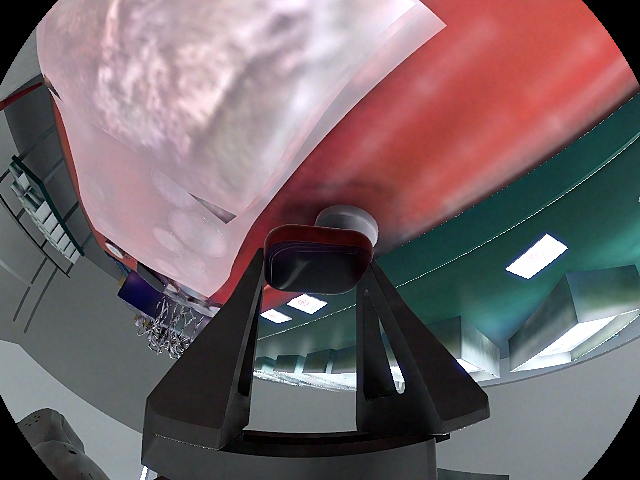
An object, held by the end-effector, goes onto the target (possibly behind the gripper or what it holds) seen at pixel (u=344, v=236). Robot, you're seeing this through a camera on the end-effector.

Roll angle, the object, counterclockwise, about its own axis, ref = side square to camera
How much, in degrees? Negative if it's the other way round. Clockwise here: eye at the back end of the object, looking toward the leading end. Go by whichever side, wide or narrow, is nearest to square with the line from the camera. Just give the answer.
-10

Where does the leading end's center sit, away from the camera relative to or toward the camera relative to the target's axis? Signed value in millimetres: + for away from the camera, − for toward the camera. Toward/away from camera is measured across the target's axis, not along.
1.7

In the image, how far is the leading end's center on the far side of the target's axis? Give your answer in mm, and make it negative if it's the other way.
1.7

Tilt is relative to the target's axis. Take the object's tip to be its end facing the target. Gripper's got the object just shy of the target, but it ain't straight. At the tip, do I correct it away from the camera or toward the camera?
Toward

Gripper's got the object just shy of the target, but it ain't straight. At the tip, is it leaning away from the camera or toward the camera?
Away

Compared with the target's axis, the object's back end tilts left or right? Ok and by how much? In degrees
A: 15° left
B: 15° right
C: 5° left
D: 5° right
B
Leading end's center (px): (315, 252)
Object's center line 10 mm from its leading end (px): (315, 271)
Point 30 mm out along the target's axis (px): (332, 294)
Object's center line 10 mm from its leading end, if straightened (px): (309, 271)
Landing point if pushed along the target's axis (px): (321, 232)
